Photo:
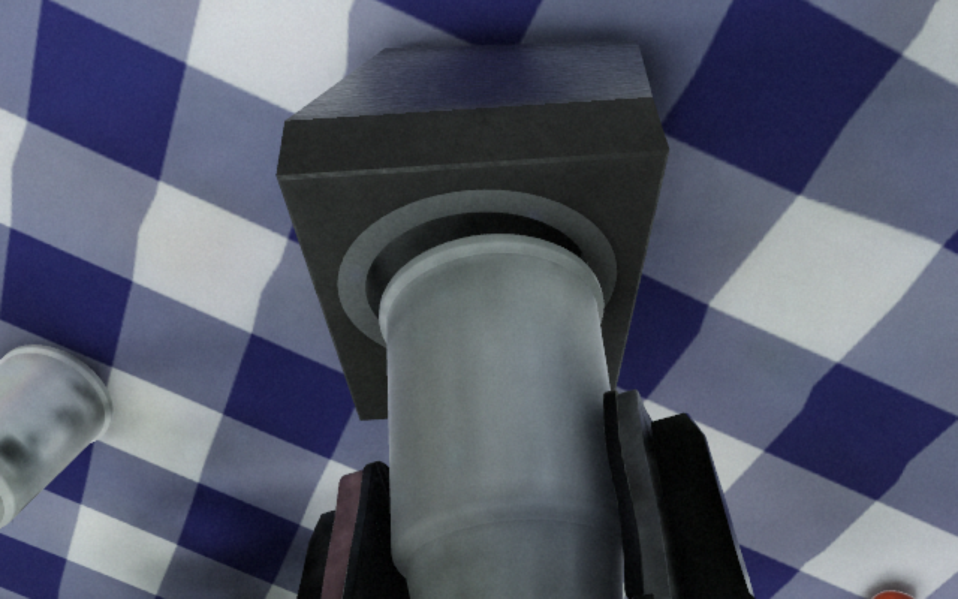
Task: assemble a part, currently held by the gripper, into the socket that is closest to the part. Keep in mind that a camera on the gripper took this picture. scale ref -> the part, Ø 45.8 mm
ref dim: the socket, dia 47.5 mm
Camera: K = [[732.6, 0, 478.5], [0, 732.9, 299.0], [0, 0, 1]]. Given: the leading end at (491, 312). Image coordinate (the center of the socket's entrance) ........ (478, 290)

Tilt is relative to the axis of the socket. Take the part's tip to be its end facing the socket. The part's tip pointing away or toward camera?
away

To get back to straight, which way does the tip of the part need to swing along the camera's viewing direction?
Toward the camera

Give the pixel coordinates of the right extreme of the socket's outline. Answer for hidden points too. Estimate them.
(589, 281)

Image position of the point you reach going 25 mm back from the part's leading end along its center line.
(500, 416)

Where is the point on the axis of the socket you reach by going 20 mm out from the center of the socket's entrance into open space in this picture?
(484, 370)

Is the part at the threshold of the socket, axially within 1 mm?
No

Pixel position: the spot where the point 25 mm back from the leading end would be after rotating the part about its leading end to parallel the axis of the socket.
(500, 420)

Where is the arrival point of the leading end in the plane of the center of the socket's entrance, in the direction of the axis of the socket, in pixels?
(489, 287)

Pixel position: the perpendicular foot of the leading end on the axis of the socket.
(480, 315)
